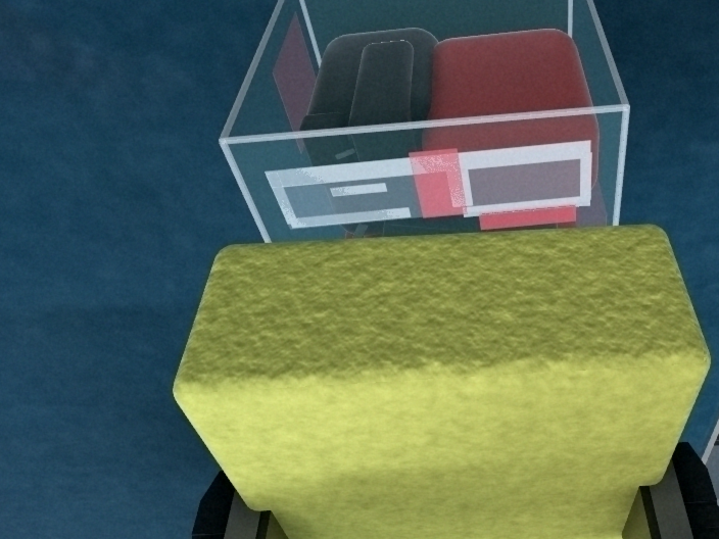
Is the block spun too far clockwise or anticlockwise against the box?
clockwise

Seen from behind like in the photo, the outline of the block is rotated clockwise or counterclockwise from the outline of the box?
clockwise

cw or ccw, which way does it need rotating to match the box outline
ccw

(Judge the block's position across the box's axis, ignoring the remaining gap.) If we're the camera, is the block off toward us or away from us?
toward us

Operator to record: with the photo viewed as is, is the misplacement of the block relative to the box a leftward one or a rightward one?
Rightward
